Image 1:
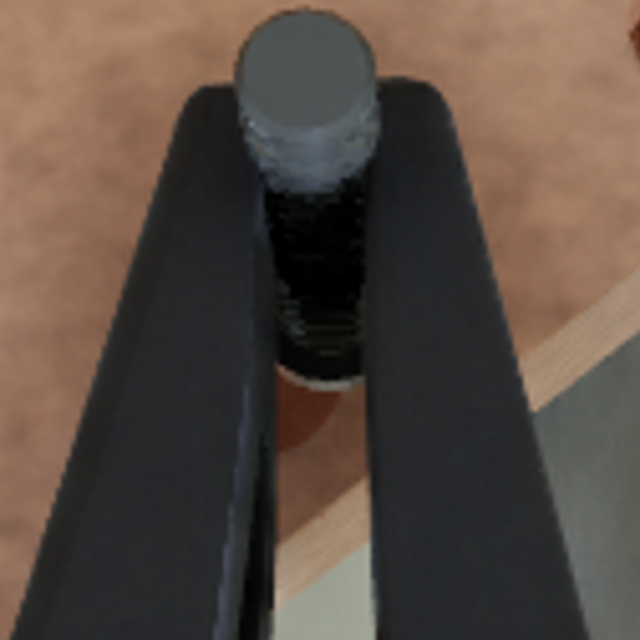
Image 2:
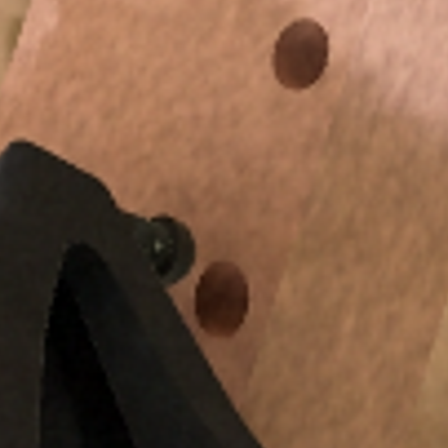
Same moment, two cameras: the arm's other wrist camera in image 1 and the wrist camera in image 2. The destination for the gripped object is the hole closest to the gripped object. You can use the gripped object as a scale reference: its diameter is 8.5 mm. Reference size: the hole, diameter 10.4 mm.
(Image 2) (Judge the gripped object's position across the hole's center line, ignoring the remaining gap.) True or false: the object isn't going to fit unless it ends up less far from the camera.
False
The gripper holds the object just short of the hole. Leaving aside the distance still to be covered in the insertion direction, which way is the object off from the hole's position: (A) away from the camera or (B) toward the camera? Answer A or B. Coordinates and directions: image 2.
B
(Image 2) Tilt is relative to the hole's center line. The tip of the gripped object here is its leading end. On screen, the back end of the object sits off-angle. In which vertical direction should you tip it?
Down
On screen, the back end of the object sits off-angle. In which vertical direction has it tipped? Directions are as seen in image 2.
Up
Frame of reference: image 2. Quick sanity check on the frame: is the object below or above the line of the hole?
Above
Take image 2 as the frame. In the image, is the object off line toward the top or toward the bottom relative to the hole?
Toward the top
